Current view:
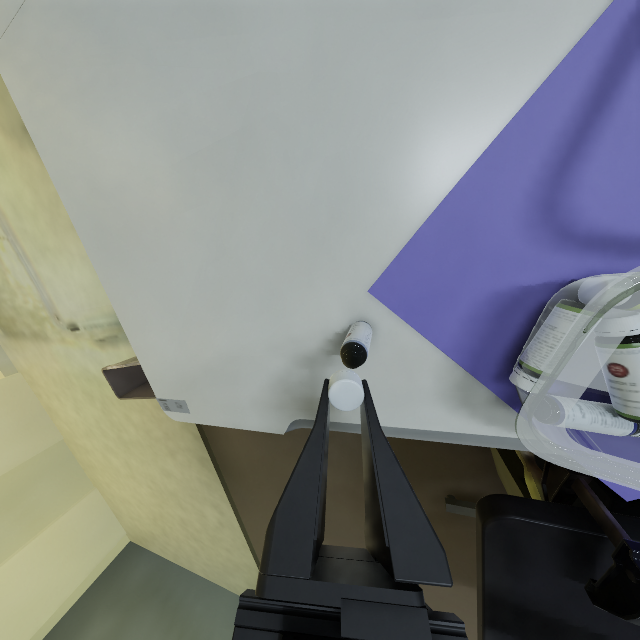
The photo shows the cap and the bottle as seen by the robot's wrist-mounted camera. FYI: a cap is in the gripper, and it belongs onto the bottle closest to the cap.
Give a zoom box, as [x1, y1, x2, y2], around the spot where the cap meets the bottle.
[320, 320, 420, 420]
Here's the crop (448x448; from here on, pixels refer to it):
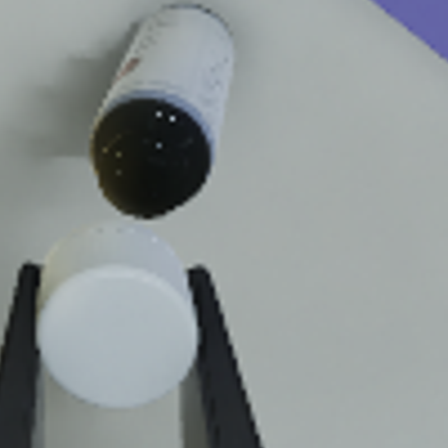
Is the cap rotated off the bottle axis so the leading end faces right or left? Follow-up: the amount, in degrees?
Left, 11.7 degrees
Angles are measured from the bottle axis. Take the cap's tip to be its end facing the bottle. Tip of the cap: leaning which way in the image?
Left
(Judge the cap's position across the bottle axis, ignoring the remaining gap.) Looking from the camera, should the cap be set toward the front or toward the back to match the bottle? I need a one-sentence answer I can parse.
It should be set toward the back.
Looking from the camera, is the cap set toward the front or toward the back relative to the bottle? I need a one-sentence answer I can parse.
It is set toward the front.
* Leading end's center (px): (112, 285)
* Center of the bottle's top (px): (140, 180)
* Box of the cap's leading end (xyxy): [39, 219, 186, 350]
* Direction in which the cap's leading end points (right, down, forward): [0.08, -0.23, 0.97]
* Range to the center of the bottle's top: 16.8 cm
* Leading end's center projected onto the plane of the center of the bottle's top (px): (149, 169)
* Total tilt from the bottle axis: 14.6 degrees
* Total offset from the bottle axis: 3.0 mm
